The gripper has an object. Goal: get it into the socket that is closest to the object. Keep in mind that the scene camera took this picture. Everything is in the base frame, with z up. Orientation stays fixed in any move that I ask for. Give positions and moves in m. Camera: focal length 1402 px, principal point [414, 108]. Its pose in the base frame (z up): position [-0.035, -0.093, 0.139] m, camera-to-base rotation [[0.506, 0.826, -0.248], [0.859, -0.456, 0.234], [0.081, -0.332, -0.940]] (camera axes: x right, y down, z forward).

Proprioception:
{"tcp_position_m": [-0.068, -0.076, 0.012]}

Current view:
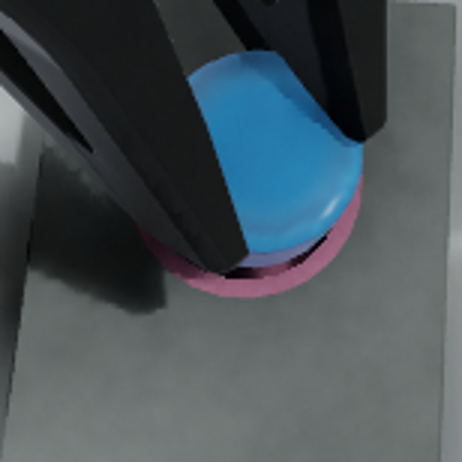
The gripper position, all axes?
[-0.068, -0.076, 0.012]
